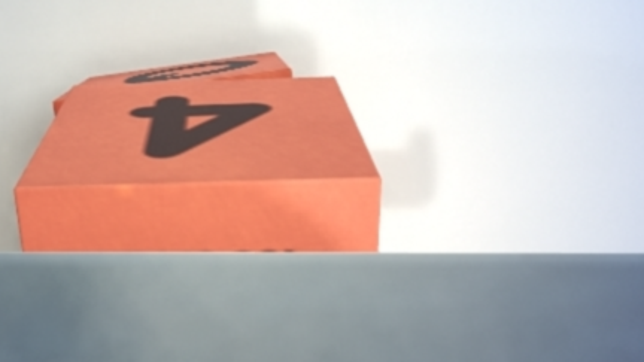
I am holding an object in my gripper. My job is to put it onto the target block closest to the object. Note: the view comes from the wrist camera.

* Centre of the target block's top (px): (187, 200)
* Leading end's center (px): (207, 200)
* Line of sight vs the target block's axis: 14°
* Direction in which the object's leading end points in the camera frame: [0.04, -0.39, 0.92]

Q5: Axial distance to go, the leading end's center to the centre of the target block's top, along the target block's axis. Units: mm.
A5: Hard to tell from nearly end-on: roughly 5 to 23 mm. A side view would settle it.
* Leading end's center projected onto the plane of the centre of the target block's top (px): (208, 190)
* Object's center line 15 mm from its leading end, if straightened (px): (206, 220)

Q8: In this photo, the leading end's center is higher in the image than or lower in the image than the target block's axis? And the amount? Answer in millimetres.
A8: 2.2 mm higher

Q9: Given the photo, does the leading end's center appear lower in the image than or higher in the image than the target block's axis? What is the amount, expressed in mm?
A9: 2.2 mm higher

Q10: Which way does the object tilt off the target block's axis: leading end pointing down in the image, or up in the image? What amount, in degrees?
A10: 10° up

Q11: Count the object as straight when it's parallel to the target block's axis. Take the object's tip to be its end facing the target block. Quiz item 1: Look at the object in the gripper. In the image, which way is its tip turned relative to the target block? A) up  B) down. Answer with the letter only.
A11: A

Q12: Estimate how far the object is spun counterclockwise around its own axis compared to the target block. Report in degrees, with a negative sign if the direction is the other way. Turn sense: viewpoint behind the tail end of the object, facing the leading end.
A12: -6

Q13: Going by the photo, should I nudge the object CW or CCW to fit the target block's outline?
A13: Nudge it 6° CCW.

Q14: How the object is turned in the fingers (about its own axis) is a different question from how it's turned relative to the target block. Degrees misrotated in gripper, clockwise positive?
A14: -2°

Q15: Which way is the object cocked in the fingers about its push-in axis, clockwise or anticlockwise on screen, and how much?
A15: anticlockwise, 2°
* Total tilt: 10°
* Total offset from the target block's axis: 4.8 mm
